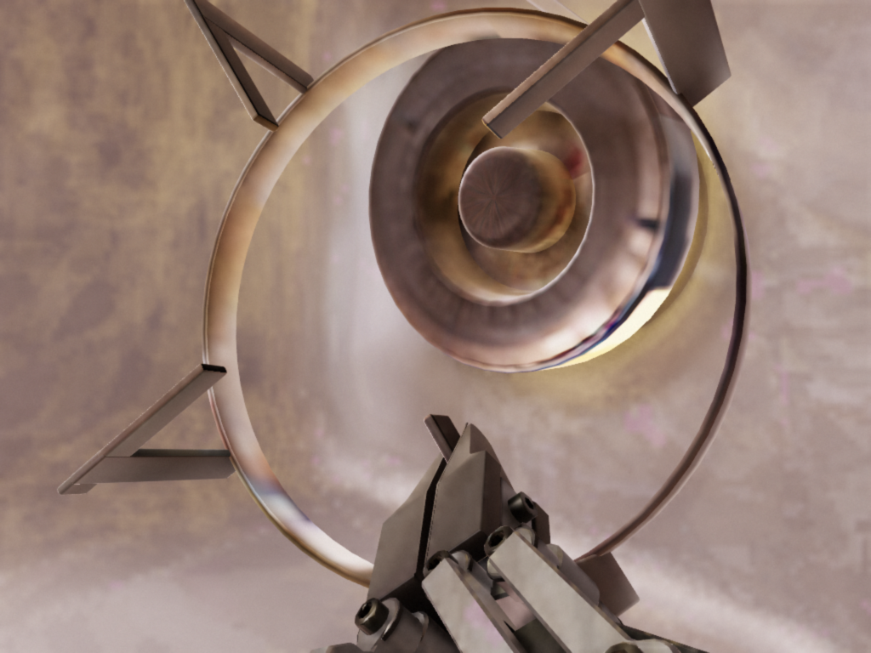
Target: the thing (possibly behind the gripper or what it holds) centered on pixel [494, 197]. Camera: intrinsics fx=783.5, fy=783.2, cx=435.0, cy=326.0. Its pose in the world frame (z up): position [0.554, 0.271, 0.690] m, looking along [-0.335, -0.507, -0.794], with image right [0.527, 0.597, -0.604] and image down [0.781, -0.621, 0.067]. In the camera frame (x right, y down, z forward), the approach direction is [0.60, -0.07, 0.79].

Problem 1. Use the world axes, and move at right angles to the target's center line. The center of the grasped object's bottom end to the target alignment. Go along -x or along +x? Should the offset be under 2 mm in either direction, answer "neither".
-x

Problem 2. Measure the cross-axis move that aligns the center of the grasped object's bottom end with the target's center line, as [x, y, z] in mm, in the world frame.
[-43.9, 8.2, 0.0]

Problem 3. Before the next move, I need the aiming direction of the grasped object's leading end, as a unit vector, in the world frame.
[0.06, -0.27, -0.96]

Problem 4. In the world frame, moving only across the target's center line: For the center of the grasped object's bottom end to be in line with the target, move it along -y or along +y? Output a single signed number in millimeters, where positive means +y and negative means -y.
8.2

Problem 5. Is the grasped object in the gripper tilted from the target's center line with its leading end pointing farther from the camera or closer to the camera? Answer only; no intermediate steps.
Farther

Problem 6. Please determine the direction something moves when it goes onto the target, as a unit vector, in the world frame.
[0.00, 0.00, -1.00]

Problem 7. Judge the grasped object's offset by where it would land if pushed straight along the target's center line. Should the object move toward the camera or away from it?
away

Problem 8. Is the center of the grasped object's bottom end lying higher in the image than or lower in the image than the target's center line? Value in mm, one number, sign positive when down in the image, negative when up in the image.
37.4

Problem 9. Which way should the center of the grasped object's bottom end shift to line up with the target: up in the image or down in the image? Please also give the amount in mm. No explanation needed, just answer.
37.4 mm up

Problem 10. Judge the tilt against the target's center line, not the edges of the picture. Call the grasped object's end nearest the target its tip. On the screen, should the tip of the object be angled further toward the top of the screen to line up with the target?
Yes

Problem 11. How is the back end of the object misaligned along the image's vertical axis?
Tilted up
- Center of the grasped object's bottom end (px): (449, 299)
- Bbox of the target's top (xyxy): [389, 53, 624, 334]
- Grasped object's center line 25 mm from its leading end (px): (413, 285)
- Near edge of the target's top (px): (624, 195)
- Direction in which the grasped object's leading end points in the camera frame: [0.45, 0.14, 0.88]
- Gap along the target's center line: 61.8 mm
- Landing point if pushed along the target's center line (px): (543, 293)
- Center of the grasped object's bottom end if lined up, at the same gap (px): (395, 185)
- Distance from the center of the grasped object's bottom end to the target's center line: 44.6 mm
